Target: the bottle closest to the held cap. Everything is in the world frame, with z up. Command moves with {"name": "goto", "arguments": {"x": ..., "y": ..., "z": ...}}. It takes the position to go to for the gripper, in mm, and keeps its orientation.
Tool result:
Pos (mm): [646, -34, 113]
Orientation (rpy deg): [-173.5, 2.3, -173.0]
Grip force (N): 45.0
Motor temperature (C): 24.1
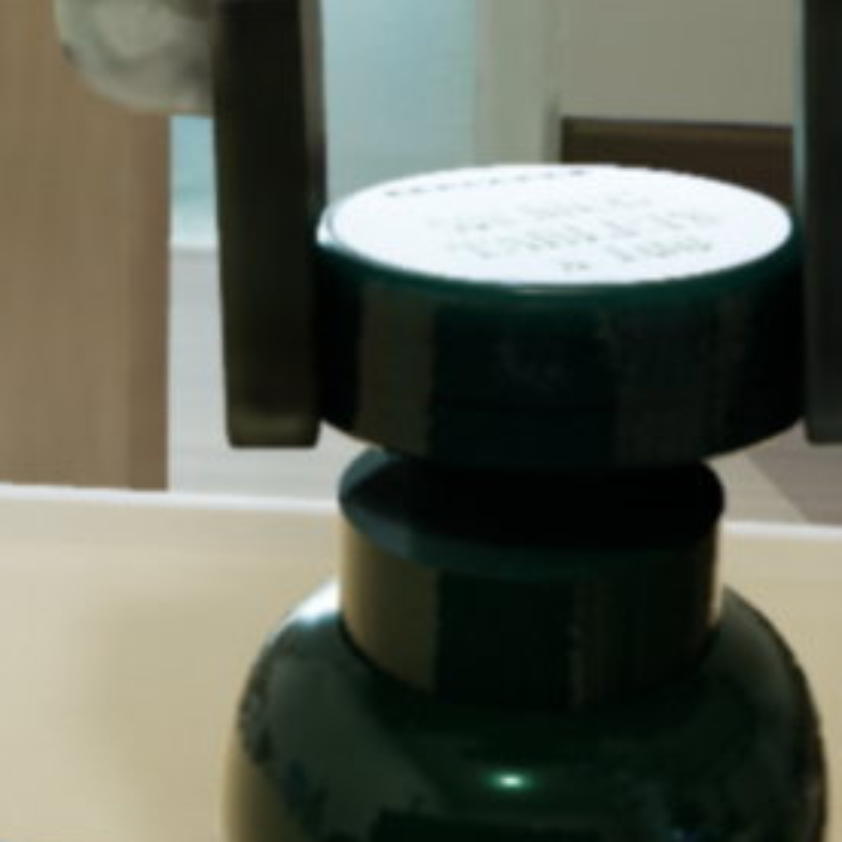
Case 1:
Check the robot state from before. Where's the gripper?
[646, -34, 113]
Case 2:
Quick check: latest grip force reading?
45.0 N
